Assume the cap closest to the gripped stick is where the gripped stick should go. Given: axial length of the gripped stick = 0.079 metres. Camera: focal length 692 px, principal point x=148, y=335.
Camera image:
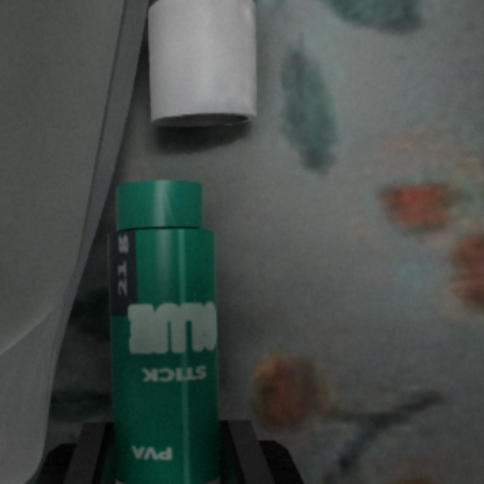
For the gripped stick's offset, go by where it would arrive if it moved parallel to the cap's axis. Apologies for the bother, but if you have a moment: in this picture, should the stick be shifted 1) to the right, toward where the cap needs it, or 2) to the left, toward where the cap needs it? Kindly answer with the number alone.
1
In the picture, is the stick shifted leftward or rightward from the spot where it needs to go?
It's shifted leftward.
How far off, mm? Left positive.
10 mm
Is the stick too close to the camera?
Yes.
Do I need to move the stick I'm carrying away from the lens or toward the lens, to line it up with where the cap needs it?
I need to move it away from the lens.
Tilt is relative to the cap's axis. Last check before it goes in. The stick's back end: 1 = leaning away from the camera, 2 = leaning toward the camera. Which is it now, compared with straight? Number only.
2
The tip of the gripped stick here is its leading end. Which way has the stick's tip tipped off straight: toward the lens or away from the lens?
Away from the lens, by 7°.
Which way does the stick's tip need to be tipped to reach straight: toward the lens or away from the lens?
Toward the lens, by 7°.
